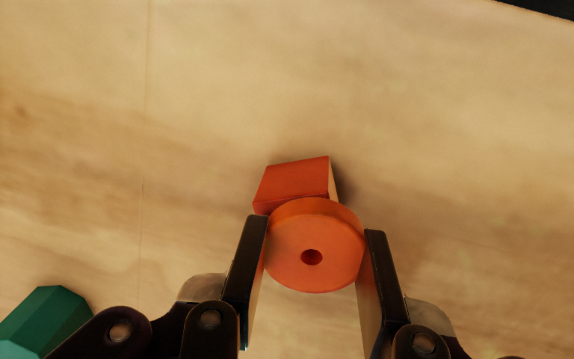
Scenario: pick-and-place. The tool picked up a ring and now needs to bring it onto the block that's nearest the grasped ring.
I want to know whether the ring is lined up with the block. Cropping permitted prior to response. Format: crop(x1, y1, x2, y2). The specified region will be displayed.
crop(190, 129, 420, 359)
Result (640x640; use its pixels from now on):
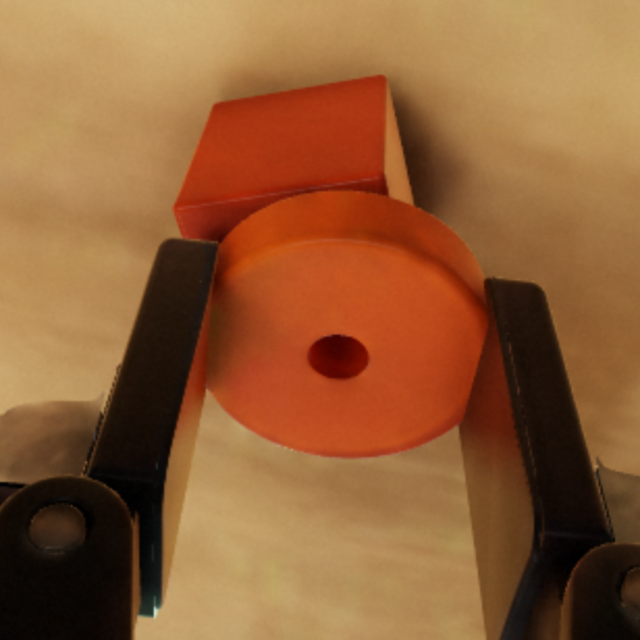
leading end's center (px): (344, 304)
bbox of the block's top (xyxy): [167, 172, 431, 402]
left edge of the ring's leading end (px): (203, 291)
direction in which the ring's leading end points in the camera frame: [0.09, -0.52, 0.85]
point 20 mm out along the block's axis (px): (290, 400)
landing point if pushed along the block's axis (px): (344, 296)
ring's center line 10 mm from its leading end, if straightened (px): (340, 353)

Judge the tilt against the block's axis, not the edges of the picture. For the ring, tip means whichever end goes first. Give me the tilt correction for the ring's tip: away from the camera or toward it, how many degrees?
Away from the camera, 4°

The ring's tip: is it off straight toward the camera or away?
Toward, by 4°.

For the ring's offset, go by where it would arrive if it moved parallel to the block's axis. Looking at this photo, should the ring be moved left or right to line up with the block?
It should be moved left.

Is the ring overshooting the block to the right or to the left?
right

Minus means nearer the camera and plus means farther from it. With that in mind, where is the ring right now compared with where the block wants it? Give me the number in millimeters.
-0.7 mm

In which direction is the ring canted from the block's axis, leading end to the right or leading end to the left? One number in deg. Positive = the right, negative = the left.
-1
